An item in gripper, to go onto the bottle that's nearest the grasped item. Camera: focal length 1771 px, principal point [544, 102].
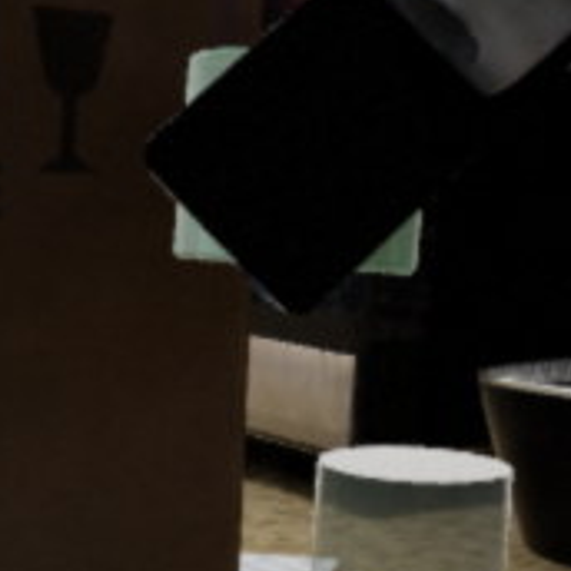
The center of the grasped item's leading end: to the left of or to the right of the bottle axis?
left
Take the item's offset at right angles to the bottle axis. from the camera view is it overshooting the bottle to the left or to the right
to the left
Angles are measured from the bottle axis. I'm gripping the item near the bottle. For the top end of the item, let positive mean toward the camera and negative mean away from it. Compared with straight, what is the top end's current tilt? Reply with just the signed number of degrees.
-4
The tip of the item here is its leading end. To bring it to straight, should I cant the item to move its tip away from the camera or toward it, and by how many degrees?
Tip away from the camera, 4°
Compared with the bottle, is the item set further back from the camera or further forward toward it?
Further back
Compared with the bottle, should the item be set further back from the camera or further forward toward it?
Further forward
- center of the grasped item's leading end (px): [295, 265]
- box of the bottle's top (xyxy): [317, 446, 512, 482]
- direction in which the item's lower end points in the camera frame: [-0.07, 0.99, -0.11]
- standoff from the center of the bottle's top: 18.1 mm
